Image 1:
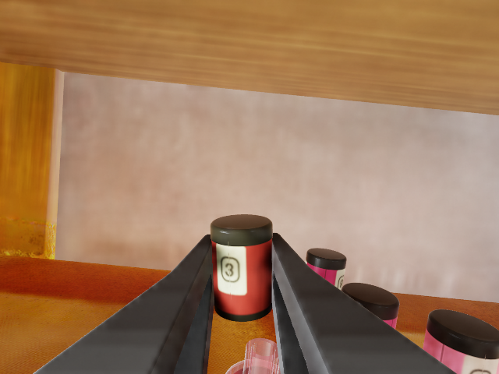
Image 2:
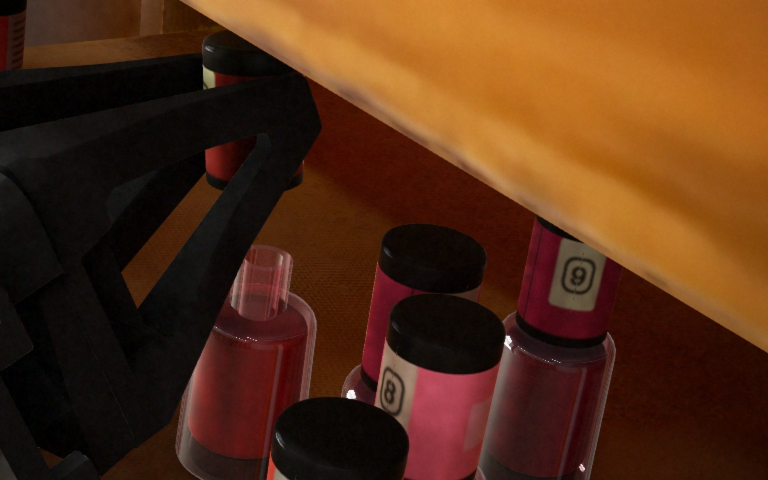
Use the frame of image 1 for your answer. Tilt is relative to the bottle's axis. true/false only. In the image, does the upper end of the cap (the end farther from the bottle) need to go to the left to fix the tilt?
false
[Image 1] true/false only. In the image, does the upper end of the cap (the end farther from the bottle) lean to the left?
true
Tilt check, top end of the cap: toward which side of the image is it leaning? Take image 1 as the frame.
Left
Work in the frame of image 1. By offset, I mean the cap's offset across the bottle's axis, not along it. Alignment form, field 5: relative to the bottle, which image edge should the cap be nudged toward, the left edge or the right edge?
Right edge
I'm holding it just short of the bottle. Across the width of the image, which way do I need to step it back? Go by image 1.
To the right.
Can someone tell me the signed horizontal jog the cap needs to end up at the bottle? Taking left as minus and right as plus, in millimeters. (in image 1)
+9.2 mm
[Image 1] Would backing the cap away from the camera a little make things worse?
Yes
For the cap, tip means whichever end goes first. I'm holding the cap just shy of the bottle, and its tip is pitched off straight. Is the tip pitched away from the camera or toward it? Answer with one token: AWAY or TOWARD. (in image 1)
AWAY
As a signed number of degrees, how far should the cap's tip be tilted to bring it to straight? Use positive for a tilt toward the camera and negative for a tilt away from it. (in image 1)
+4°
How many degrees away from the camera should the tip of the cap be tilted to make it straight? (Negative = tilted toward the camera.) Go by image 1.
-4°
